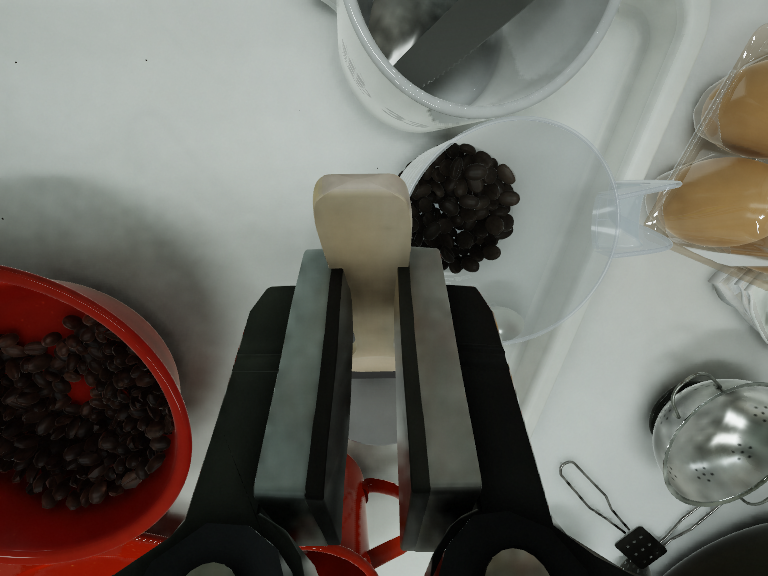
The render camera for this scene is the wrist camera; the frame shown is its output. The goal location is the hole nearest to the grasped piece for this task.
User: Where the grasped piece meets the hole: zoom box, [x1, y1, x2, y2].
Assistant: [190, 136, 630, 576]
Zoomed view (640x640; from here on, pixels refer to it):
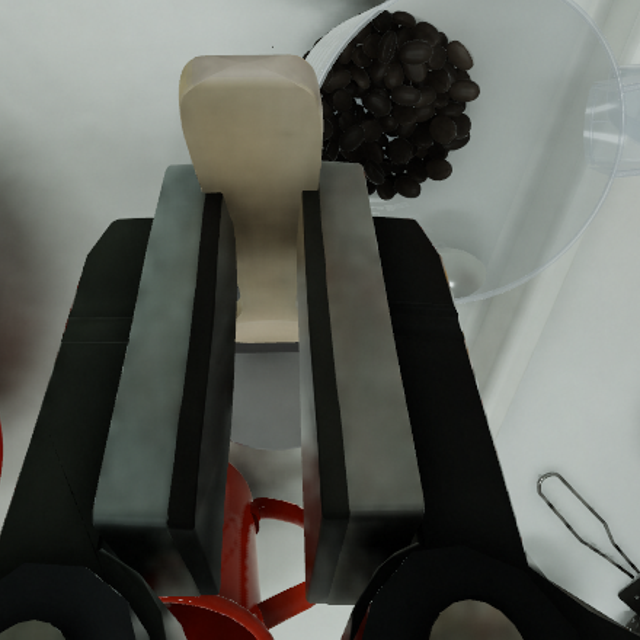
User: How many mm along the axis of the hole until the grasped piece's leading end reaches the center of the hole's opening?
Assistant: Can't tell exactly when looking along the axis: probably 0 to 11 mm. A look from the side would settle it.
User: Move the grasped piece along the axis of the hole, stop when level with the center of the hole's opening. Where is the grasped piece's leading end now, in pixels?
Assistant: [273, 336]
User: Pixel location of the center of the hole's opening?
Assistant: [272, 336]
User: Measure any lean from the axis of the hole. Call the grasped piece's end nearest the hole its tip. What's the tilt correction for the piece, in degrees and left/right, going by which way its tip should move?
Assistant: 2.5° right
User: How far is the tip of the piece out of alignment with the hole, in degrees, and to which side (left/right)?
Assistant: 2.5 degrees, left
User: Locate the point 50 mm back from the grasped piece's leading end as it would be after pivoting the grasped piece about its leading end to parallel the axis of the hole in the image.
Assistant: [257, 379]
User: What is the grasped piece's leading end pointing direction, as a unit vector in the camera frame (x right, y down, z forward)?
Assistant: [0.00, 0.34, 0.94]
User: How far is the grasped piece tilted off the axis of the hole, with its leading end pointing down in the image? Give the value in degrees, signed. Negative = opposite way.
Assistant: 16.9
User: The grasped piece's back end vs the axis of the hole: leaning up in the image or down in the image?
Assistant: up
